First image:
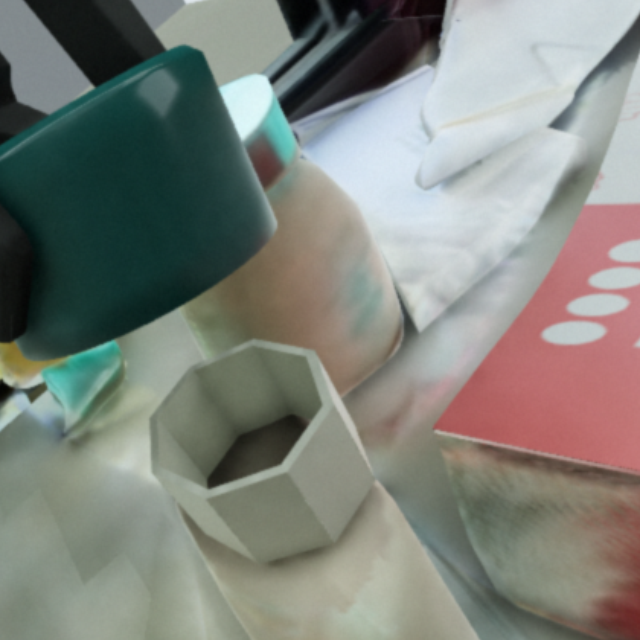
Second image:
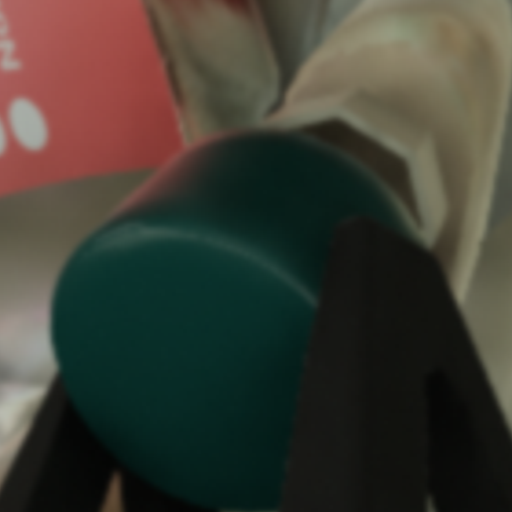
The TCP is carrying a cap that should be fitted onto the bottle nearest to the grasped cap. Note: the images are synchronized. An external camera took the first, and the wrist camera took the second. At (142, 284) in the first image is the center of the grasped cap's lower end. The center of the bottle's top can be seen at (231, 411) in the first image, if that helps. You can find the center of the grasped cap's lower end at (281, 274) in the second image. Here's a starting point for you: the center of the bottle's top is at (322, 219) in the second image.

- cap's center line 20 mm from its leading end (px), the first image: (66, 139)
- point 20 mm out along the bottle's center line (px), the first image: (168, 318)
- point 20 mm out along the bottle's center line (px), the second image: (291, 257)
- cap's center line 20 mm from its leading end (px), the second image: (206, 370)
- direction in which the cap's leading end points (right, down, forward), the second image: [0.41, -0.50, 0.76]
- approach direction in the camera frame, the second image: [0.25, -0.29, 0.92]
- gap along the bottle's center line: 26.3 mm
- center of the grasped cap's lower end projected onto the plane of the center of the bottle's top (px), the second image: (323, 221)
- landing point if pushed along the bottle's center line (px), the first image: (229, 411)
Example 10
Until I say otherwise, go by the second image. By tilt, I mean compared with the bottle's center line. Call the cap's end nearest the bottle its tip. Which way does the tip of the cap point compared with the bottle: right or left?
Right
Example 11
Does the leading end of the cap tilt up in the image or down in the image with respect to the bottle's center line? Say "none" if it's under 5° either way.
up
